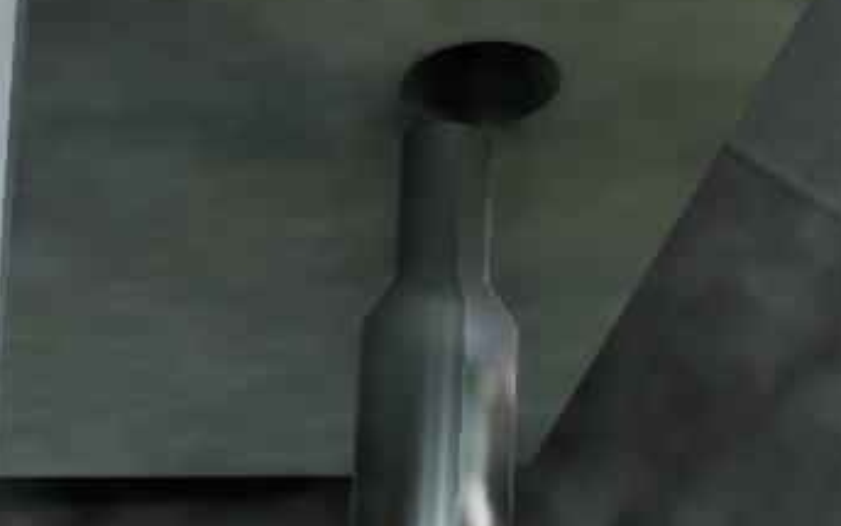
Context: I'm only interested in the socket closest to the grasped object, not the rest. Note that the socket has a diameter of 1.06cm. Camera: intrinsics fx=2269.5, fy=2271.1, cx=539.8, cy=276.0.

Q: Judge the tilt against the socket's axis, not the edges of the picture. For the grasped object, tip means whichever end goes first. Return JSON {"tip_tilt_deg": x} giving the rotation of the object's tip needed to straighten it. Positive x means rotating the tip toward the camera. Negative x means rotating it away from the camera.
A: {"tip_tilt_deg": -7}
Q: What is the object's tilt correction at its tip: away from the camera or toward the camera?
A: The tip needs 7° away from the camera.
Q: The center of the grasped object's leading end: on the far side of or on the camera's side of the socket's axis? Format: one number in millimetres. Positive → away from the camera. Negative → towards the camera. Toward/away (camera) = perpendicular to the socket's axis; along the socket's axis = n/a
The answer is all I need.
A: +3
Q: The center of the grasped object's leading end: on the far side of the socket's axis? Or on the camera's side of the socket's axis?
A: Far side
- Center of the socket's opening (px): [480, 85]
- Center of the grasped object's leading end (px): [446, 139]
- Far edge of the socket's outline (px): [484, 126]
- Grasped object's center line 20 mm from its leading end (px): [434, 434]
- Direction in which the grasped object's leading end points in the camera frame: [0.02, -0.94, 0.33]
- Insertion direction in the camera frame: [-0.10, -0.89, 0.44]
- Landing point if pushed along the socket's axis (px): [444, 111]
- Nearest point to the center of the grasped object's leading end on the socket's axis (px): [483, 114]
